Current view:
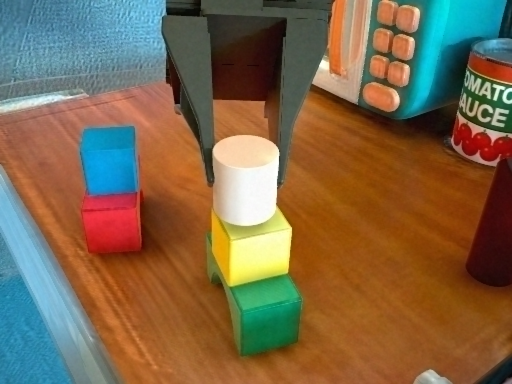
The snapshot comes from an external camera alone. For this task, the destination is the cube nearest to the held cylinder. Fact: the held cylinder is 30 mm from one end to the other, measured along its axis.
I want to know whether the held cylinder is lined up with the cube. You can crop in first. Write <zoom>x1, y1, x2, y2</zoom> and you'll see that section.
<zoom>160, 110, 330, 280</zoom>
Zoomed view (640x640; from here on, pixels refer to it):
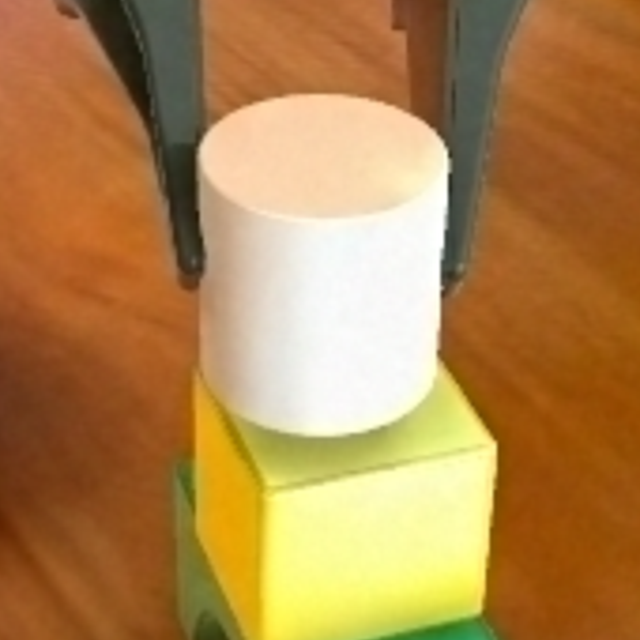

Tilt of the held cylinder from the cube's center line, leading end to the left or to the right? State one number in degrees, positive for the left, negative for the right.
0

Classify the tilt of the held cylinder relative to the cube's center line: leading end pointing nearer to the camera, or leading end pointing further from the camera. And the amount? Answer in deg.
1 deg further
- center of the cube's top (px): (343, 401)
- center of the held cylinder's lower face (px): (318, 365)
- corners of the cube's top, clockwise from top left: (189, 359), (416, 317), (506, 445), (261, 496)
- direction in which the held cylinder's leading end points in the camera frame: [-0.03, 0.82, 0.57]
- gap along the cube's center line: 5.8 mm
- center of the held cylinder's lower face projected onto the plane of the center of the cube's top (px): (317, 403)
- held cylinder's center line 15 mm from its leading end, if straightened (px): (320, 260)
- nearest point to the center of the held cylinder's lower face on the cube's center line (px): (345, 362)
